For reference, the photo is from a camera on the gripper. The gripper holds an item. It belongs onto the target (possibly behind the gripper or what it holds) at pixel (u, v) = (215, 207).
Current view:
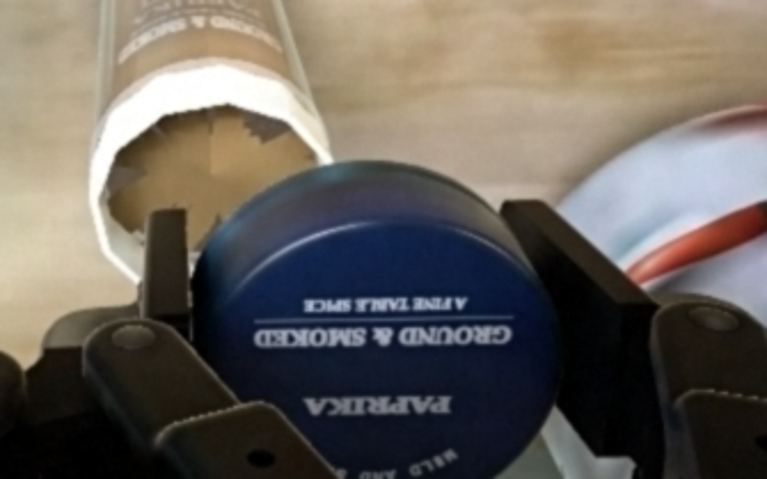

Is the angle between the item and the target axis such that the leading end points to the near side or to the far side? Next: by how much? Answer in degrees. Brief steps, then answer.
If it were straight, the item would be seen about 41° from end-on
It's seen about 36° from end-on
Its rear end leans 41 - 36 = 5° to the near side, so its leading end points to the far side
Final answer: 5 deg to the far side
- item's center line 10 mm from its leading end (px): (369, 354)
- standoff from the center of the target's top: 34.9 mm
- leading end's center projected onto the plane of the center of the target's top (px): (316, 189)
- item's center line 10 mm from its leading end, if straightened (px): (369, 359)
